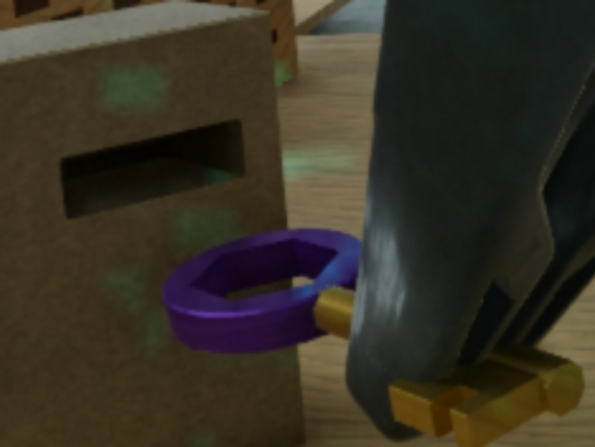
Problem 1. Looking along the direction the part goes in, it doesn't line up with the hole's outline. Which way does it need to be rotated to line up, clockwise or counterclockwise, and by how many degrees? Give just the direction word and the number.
clockwise 8
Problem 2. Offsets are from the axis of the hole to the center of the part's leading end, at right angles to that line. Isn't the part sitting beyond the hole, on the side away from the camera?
Yes
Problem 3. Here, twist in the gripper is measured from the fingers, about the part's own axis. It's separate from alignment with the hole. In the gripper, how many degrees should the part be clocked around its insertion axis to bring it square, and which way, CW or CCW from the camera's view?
7° CW
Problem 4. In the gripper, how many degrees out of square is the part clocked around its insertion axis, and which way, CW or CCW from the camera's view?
7° CCW
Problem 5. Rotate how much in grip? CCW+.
-7°
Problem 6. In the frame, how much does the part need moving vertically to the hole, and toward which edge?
9 mm, toward the top edge
